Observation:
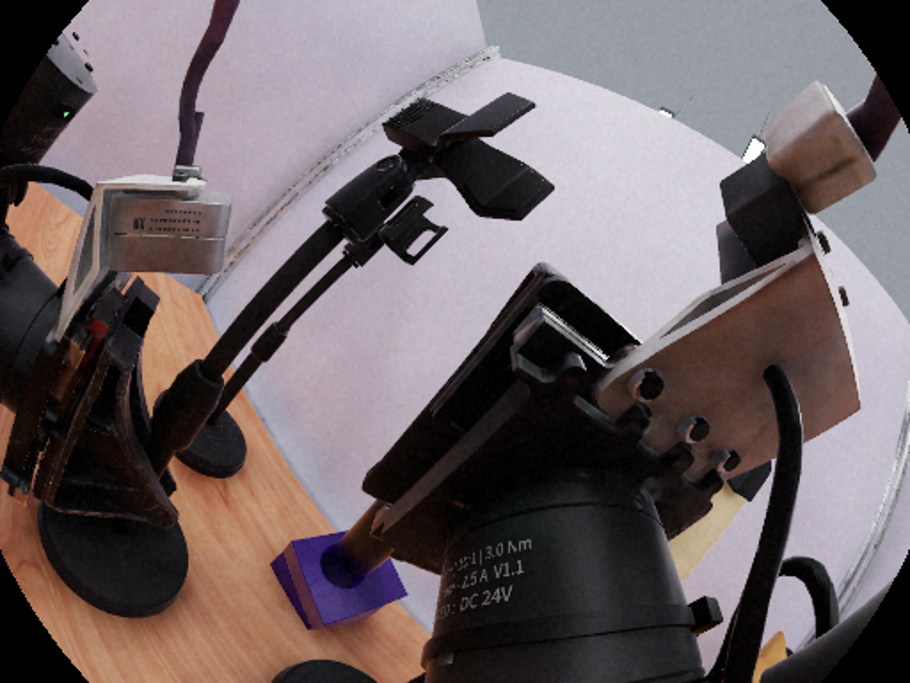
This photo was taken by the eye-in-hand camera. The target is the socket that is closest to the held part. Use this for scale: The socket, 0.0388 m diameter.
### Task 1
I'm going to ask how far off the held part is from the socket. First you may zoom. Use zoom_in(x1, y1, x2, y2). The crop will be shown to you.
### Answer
zoom_in(280, 470, 460, 650)
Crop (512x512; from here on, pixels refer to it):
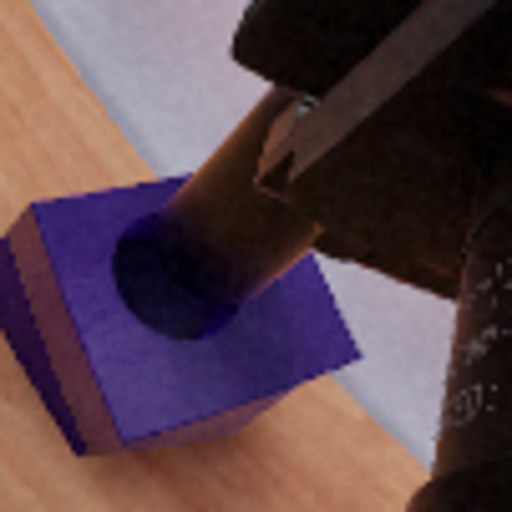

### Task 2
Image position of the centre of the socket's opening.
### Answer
(179, 274)

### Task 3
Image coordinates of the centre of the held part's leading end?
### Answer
(211, 249)

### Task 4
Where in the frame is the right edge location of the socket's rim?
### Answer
(243, 294)

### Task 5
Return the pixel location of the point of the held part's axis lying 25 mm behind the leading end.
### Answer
(249, 213)

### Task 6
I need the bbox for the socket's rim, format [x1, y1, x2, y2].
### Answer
[112, 211, 243, 340]

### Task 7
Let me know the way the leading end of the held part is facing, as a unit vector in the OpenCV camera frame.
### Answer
[-0.57, 0.76, 0.31]

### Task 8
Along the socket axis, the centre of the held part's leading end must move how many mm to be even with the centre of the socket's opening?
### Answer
Can't tell exactly from this far: roughly 0 to 28 mm. A closer look would settle it.

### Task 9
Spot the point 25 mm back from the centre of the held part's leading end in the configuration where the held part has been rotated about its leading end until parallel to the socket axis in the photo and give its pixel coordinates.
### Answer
(246, 225)

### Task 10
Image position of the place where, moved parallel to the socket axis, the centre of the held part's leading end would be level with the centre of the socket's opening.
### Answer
(200, 256)

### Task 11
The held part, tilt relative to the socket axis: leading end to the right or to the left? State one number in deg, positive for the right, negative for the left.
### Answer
-1

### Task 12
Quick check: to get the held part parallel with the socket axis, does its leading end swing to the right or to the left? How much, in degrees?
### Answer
Right, 1 degree

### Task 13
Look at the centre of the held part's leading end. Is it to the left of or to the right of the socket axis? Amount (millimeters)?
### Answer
Right, 5 mm

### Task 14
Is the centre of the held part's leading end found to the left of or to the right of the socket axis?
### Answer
Right

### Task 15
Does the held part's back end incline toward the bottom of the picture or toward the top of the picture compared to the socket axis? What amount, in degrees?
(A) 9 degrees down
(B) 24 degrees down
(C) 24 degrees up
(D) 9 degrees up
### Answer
D

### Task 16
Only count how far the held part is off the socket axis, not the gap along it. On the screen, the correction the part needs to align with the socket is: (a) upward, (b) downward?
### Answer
(b) downward

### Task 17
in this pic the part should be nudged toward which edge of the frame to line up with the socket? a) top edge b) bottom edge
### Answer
b
